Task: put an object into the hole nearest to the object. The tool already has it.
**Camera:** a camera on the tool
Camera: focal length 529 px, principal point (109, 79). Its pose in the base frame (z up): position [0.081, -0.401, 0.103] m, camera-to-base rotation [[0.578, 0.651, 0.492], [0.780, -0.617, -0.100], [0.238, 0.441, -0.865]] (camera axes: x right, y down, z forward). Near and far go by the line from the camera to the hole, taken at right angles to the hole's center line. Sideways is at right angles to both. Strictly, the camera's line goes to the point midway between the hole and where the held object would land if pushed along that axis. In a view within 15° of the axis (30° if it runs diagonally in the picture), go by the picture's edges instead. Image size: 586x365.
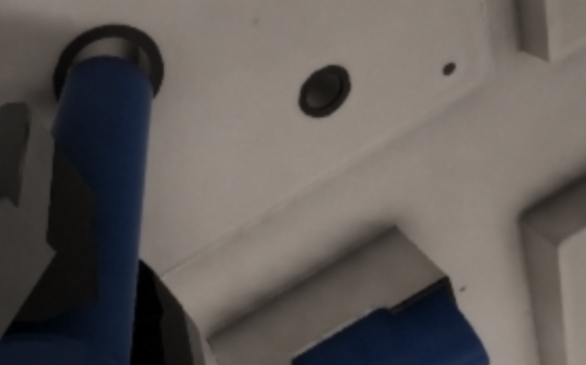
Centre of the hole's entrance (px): (109, 78)
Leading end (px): (108, 90)
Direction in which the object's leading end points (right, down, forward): [0.12, -0.58, 0.81]
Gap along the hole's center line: 0.54 cm
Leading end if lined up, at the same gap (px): (116, 90)
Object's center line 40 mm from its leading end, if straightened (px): (190, 249)
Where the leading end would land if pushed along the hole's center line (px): (101, 77)
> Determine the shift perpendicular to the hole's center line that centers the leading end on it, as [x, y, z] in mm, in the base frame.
[1.1, 1.1, 0.0]
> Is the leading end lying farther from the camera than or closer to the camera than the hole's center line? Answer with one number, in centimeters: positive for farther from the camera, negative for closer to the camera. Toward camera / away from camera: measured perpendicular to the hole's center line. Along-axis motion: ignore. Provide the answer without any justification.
-0.08
